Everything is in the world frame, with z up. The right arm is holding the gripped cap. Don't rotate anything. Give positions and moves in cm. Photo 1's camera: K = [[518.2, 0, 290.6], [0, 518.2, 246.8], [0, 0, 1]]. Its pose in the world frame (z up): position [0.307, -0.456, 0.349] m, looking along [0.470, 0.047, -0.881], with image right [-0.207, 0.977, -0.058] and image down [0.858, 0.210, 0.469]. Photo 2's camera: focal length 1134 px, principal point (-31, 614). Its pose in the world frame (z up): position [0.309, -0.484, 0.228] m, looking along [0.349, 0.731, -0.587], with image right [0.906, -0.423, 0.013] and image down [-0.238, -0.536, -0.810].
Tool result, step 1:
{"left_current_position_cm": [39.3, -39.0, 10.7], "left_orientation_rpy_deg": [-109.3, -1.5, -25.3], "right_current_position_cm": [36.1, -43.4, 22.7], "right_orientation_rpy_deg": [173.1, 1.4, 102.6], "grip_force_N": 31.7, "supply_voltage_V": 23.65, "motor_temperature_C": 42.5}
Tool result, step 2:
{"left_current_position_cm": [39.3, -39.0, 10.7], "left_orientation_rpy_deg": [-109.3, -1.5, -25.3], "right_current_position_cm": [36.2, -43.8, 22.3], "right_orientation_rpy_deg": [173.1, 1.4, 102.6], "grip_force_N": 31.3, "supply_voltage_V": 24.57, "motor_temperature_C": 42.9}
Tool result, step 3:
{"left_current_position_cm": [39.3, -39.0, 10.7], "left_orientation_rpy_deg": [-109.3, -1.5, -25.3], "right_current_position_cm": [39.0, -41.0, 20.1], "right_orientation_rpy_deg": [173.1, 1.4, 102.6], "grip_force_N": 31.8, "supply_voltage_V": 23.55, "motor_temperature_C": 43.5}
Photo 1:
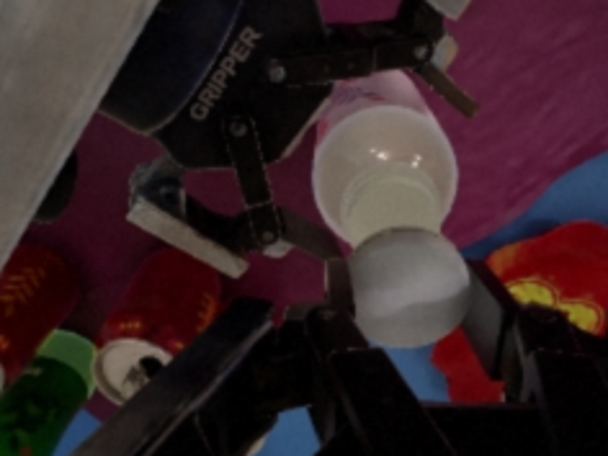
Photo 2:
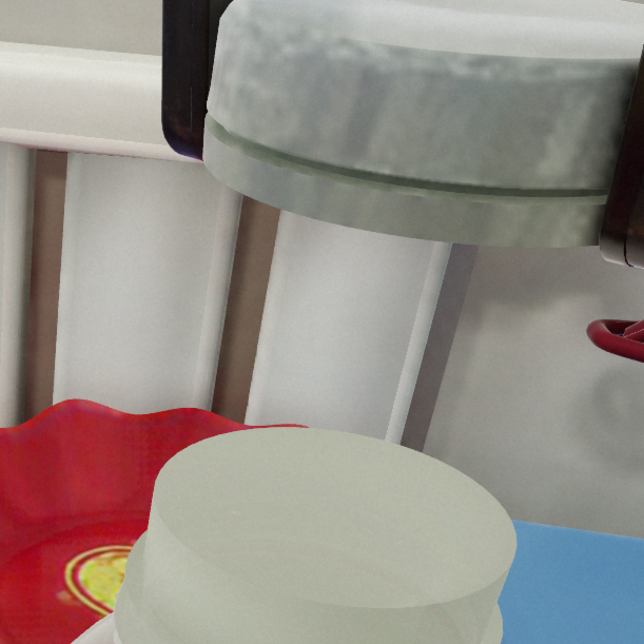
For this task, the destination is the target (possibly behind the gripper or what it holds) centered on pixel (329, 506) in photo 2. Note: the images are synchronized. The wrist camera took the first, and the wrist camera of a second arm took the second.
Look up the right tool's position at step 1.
[36.1, -43.4, 22.7]
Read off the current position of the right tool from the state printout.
[39.0, -41.0, 20.1]
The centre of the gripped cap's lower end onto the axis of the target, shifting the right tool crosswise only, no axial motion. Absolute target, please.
[38.6, -41.0, 20.1]
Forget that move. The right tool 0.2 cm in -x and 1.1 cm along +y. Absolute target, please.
[38.8, -39.9, 20.1]
